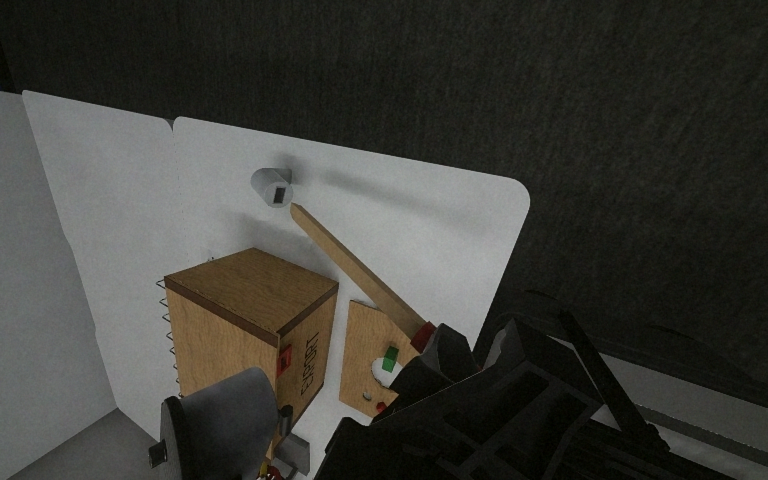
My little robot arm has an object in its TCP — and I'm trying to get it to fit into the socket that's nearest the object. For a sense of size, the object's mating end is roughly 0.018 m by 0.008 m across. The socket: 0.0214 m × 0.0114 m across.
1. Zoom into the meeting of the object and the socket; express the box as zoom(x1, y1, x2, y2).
zoom(240, 150, 340, 250)
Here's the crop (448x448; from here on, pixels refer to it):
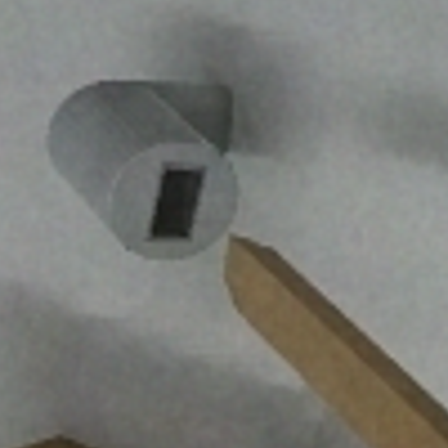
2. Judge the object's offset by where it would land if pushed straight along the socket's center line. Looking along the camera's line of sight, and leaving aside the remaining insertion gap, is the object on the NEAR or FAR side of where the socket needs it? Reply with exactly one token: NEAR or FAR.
NEAR
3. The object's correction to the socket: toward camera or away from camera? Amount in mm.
Away from camera, 6.9 mm.
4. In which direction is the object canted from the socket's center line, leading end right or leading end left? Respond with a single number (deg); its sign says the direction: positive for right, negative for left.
-1
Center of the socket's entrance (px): (176, 203)
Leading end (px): (229, 255)
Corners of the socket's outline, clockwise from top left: (164, 167), (203, 171), (188, 237), (150, 235)
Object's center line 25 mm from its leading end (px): (277, 301)
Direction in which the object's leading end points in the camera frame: [-0.68, -0.54, 0.49]
